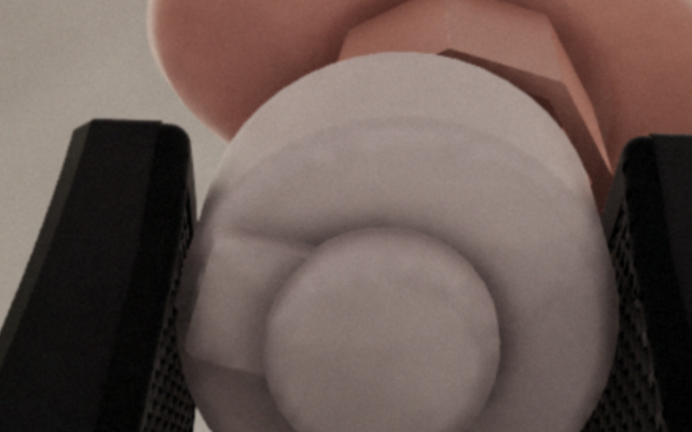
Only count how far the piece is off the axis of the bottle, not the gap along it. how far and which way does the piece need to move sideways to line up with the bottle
4 mm right

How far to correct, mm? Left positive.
-4 mm

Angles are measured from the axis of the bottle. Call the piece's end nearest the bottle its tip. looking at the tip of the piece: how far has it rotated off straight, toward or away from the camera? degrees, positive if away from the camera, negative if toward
+3°

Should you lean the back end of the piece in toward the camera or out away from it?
away

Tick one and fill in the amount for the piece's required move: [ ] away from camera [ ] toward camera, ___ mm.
Toward camera, 2 mm
